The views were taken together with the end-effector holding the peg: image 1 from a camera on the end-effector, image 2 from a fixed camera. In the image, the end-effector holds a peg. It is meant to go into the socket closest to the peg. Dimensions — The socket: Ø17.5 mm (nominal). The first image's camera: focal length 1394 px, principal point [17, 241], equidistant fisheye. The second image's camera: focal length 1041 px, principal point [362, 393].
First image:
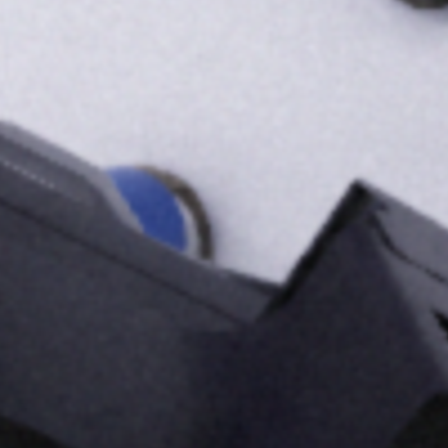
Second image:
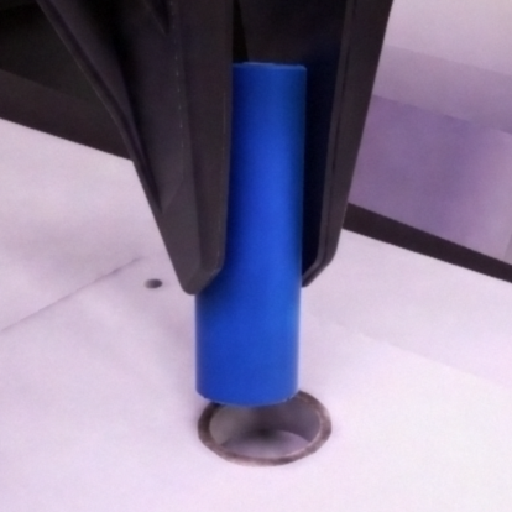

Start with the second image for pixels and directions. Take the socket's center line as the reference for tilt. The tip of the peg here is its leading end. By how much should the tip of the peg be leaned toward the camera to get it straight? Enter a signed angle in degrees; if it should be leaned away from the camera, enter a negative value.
-16.5°

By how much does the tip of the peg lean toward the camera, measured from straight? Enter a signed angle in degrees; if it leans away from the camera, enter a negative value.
16.5°

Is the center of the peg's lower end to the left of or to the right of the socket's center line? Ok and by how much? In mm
left, 2.7 mm

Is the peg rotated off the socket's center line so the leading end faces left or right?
left

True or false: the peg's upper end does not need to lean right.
true
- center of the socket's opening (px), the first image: [133, 255]
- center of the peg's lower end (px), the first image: [122, 235]
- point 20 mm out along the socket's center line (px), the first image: [37, 229]
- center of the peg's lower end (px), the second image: [247, 390]
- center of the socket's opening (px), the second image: [265, 423]
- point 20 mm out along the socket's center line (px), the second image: [263, 315]
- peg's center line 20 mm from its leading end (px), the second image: [248, 264]
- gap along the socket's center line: 6.4 mm
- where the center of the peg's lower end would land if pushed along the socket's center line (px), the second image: [248, 423]
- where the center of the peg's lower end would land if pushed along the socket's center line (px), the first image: [151, 244]
